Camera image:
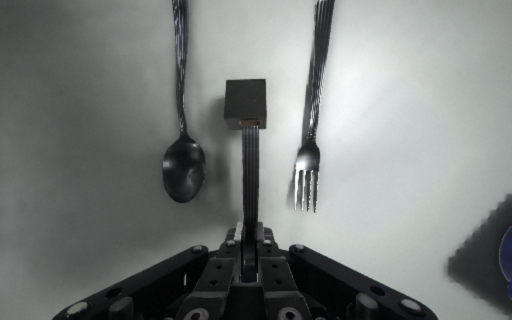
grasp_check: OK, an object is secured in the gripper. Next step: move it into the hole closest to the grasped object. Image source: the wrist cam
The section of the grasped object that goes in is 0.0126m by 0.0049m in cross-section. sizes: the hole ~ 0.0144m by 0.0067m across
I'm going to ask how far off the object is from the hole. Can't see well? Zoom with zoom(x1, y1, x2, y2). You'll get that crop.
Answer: zoom(190, 90, 290, 190)
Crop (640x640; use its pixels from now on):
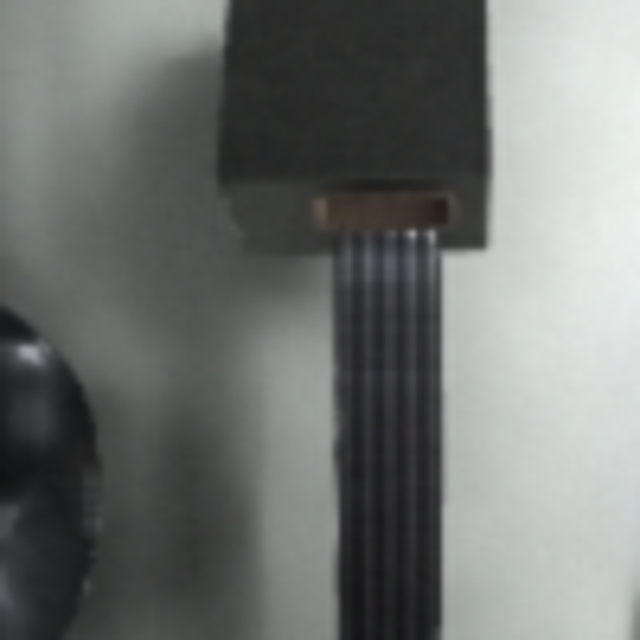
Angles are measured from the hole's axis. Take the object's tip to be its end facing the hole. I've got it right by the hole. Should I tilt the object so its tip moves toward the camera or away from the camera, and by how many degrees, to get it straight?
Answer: Tip away from the camera, 35°
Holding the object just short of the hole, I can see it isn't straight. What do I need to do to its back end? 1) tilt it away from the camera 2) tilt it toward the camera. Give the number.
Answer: 2
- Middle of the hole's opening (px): [385, 212]
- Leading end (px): [387, 227]
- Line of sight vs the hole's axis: 59°
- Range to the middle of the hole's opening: 12.5 cm
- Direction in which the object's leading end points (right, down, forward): [0.01, -0.96, -0.27]
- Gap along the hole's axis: 2.0 mm
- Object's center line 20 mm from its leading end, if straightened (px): [385, 393]
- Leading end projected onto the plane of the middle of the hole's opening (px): [387, 212]
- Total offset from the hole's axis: 0.3 mm
